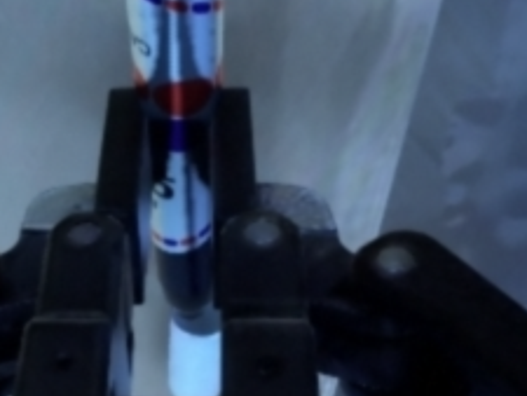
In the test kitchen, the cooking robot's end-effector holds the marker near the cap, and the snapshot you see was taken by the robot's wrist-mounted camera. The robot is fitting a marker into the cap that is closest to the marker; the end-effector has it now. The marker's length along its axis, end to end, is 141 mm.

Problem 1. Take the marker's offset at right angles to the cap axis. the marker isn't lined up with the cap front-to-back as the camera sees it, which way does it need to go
back, away from the camera
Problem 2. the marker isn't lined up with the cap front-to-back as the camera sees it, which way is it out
forward, toward the camera
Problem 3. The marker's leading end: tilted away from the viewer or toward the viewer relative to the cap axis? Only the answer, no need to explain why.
Away
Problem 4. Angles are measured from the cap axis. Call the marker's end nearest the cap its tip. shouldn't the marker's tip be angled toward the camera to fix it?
yes
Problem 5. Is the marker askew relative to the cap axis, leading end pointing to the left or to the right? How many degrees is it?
3 degrees right
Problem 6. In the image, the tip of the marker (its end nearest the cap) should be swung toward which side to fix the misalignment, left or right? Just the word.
left
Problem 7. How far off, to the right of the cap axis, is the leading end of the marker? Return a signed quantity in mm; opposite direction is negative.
-2
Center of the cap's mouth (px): (200, 314)
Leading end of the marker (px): (190, 317)
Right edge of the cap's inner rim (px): (229, 316)
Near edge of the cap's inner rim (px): (199, 335)
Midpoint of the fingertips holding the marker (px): (181, 131)
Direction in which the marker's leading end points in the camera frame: [0.12, 0.52, 0.85]
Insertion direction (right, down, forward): [0.03, 0.71, 0.71]
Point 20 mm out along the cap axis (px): (205, 256)
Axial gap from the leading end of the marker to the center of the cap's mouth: 2 mm
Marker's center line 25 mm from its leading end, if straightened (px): (195, 242)
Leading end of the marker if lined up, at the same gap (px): (200, 309)
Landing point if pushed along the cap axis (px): (190, 322)
